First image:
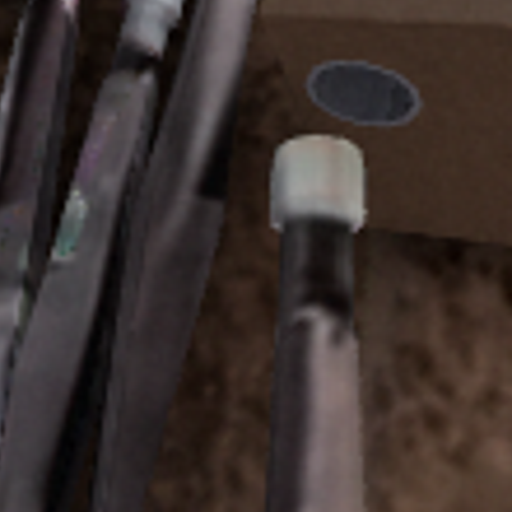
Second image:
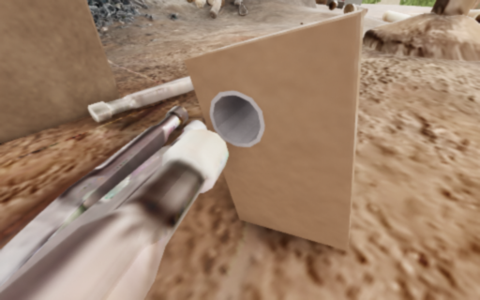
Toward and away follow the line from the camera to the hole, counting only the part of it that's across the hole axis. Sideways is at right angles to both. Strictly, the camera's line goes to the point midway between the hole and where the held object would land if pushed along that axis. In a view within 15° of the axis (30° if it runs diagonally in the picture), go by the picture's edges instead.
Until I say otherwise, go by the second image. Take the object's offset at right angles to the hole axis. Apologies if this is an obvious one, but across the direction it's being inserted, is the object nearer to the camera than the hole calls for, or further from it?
further
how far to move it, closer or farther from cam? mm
closer, 11 mm
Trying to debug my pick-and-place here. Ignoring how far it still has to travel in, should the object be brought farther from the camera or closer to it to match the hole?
Closer
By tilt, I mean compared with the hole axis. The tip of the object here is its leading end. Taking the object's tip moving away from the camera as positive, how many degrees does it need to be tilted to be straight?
-12.9°
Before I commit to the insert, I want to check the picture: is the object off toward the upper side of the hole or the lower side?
It's off toward the lower side in the picture.
